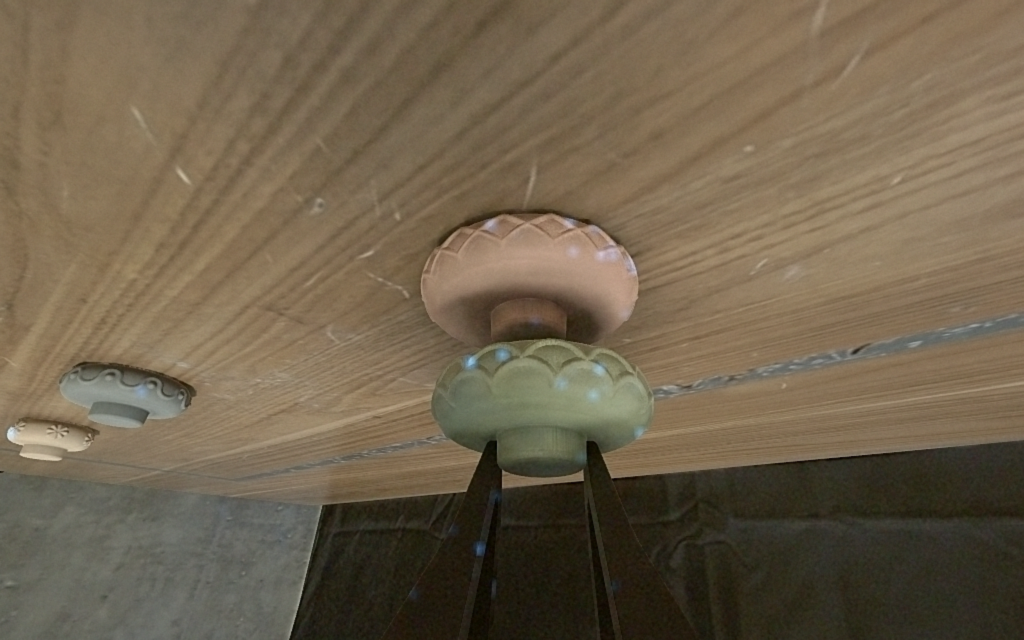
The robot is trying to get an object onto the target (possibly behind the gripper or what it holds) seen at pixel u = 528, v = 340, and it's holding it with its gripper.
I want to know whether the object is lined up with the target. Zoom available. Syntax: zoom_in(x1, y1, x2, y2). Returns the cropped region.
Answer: zoom_in(420, 270, 690, 540)
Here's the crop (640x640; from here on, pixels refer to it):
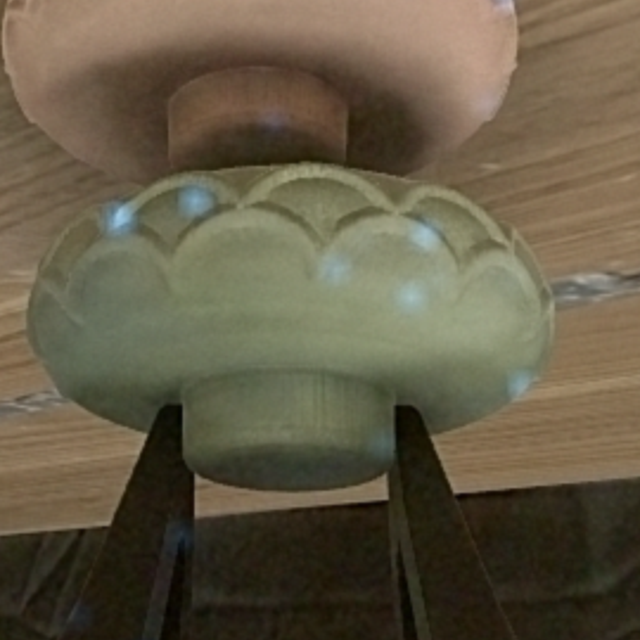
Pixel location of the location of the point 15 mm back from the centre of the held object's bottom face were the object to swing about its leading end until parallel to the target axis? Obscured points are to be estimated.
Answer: [287, 380]
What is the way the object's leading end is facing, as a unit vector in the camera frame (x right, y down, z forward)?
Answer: [0.03, -0.84, 0.55]
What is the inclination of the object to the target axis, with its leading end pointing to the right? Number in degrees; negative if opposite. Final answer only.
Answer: 0
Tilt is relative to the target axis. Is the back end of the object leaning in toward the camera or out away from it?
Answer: toward
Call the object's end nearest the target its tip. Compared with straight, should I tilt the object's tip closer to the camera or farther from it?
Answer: Closer to the camera.
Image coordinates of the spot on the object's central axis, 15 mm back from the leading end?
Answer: [287, 378]
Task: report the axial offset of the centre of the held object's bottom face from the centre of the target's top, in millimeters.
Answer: 16
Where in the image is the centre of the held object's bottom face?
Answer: [285, 270]
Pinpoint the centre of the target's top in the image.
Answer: [257, 166]
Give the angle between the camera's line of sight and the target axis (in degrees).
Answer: 63
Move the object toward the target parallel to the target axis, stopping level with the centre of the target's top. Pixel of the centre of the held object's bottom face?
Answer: [284, 164]
